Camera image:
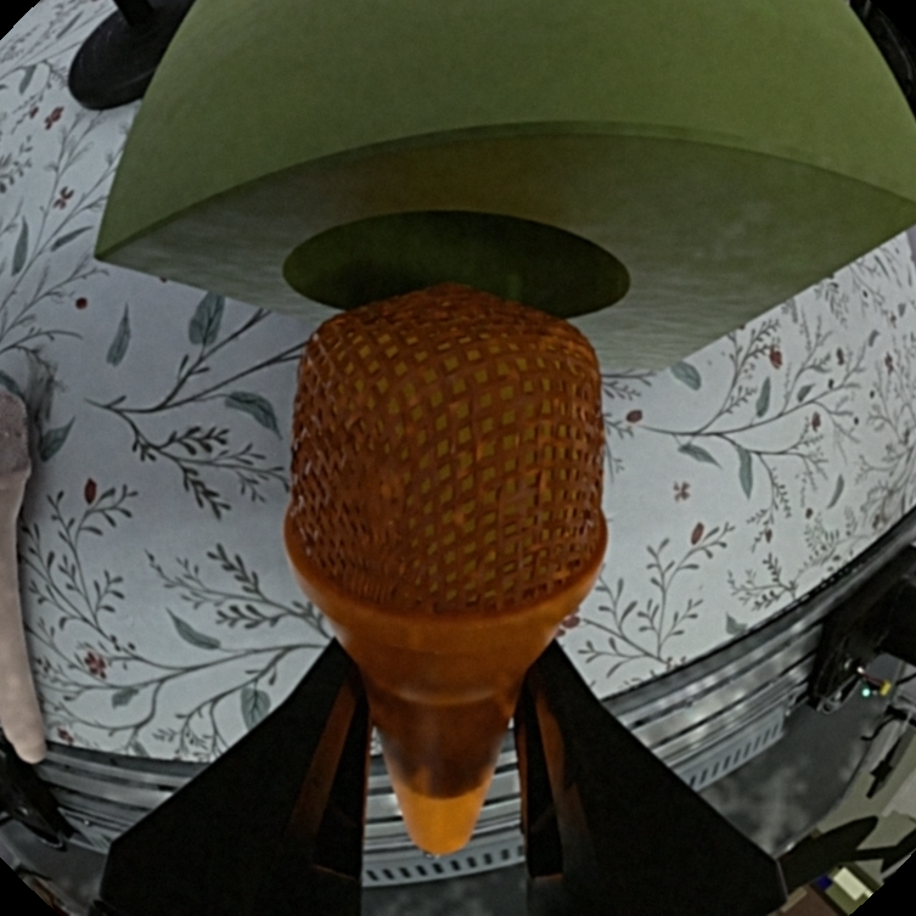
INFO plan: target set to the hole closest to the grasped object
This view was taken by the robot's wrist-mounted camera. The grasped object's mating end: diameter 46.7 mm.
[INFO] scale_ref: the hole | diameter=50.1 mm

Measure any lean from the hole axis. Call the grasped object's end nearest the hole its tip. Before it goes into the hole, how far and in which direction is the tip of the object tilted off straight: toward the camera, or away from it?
20° toward the camera

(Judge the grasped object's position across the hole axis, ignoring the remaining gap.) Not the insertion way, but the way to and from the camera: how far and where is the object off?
9 mm too close to the camera

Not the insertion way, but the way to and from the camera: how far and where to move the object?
9 mm farther from the camera

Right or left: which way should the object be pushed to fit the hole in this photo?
It should be pushed to the right.

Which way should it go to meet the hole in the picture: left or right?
Right

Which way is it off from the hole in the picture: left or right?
Left
